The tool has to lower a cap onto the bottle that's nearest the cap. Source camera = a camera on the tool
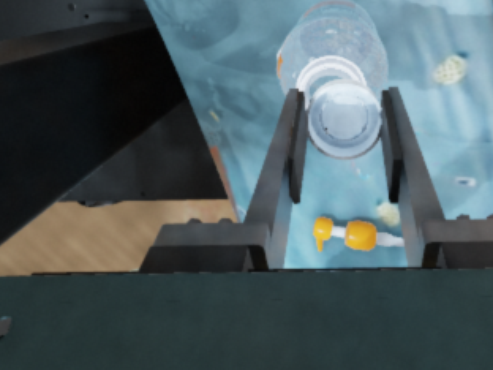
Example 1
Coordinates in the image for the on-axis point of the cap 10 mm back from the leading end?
(344, 121)
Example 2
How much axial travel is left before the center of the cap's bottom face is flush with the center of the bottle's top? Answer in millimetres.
Hard to tell from this far: probably 13 to 33 mm. A closer look would help.
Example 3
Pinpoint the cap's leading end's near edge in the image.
(345, 78)
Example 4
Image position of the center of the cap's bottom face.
(344, 114)
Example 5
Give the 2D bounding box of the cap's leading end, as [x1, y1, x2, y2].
[307, 78, 381, 149]
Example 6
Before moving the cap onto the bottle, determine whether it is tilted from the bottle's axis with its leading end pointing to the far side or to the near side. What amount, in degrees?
far side, 5.2°
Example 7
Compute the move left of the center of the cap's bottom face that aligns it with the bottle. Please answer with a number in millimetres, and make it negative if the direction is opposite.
+7.0
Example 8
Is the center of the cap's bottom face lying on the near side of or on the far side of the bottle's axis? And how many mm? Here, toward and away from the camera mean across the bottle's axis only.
near side, 0.7 mm
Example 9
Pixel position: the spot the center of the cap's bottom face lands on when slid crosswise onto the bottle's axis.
(329, 115)
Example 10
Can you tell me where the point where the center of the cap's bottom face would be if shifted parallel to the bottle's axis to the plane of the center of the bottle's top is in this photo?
(344, 98)
